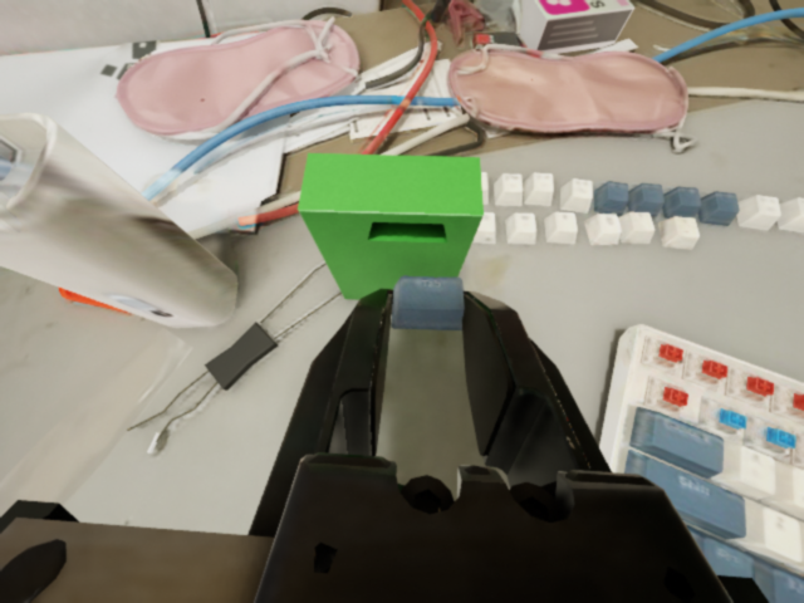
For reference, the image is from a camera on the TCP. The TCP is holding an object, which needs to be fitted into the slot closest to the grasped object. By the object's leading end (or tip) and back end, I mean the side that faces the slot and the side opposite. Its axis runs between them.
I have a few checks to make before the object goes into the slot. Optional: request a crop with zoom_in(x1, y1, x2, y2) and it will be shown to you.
zoom_in(320, 180, 550, 410)
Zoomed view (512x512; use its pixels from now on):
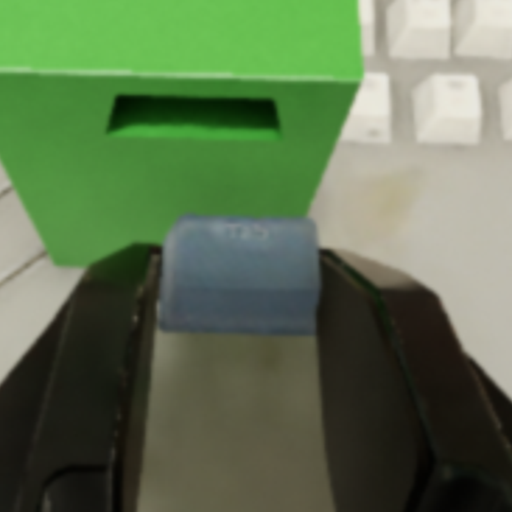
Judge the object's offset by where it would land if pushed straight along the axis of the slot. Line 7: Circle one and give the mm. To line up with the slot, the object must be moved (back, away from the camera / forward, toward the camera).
Forward, toward the camera, 9.5 mm
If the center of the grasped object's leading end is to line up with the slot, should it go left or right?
Left
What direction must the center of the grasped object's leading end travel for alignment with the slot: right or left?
Left
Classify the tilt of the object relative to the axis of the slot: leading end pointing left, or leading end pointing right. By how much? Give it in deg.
Left, 1.1 degrees
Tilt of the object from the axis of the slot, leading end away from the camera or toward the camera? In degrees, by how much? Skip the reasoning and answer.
Away, 11.8 degrees
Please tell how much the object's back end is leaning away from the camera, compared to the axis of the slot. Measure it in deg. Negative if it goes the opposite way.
-11.8
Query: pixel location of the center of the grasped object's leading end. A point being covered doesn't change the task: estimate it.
[243, 226]
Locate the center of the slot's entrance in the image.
[194, 118]
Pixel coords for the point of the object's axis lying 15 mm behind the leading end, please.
[246, 304]
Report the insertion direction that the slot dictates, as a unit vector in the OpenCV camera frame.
[0.04, -0.94, 0.34]
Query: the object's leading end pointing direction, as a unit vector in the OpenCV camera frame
[0.03, -0.85, 0.53]
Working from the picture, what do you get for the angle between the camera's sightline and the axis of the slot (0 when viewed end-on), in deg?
57.1 degrees
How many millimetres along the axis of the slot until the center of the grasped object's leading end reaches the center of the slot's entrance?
15.0 mm
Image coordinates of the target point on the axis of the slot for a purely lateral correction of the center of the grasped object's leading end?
[191, 201]
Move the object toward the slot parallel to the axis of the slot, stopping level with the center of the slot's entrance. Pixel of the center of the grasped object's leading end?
[244, 148]
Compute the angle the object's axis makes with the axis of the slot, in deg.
11.9 degrees
